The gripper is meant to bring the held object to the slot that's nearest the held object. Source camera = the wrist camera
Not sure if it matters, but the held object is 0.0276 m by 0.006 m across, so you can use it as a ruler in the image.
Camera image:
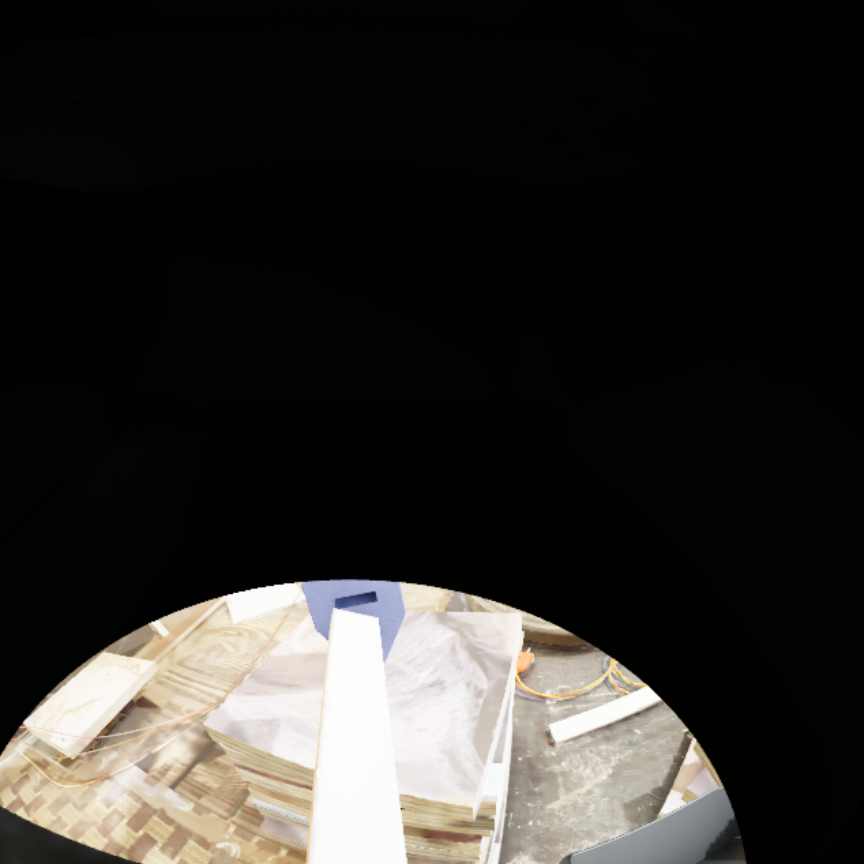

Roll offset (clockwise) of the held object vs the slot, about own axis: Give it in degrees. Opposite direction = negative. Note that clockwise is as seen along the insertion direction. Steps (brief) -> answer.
Across its leading end, its midline runs from (332,612) to (376,621)
Matched to the slot, that would run from (332,621) to (377,612)
So it's rolled about 27° clockwise
Final answer: 27

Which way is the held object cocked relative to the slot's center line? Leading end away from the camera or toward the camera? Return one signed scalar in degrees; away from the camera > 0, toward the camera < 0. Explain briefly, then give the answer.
If it were straight, the held object would be seen about 33° from end-on
It's seen about 28° from end-on
Its tail end leans 33 - 28 = 5° toward the camera, so its leading end points away from the camera
Final answer: 5

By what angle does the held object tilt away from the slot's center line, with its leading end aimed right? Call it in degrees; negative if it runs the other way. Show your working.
Leading end at (354,617)
50 mm back along its center line: (354,664)
If it were straight, that would be at (355,670)
The difference has a component of 0.5 px left
At about 2.04 px/mm, that's 0.5 / 2.04 = 0.2 mm
Its tail end leans asin(0.2 / 50) = 0° that way
Final answer: 0

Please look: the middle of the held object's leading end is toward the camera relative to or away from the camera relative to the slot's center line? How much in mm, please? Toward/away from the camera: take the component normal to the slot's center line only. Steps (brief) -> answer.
Leading end at (354,617), slot at (354,600)
Gap along the axis ≈ 27.4 mm
Pushed straight in, it lands at (354,595)
Its miss has a component of 5.4 px toward the camera
Scale that way ≈ 1.29 px/mm
Offset = 5.4 / 1.29 = 4.2 mm
Final answer: Toward, 4.2 mm
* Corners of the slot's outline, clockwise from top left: (331,599), (375,590), (377,601), (334,609)
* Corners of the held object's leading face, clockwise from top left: (333,607), (378,617), (375,626), (331,616)
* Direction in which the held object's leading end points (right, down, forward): [-0.04, -0.20, 0.98]
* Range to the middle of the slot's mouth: 26.8 cm
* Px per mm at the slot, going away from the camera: 1.3
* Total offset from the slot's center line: 4.1 mm
